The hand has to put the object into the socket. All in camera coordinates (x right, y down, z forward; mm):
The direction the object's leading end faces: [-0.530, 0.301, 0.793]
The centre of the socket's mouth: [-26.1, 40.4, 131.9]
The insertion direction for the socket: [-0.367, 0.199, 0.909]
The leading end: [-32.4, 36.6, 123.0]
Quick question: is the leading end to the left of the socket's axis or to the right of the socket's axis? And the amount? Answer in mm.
left, 9.4 mm
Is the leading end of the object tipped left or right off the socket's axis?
left
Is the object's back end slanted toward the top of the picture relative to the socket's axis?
yes
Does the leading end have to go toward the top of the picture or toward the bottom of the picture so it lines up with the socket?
down
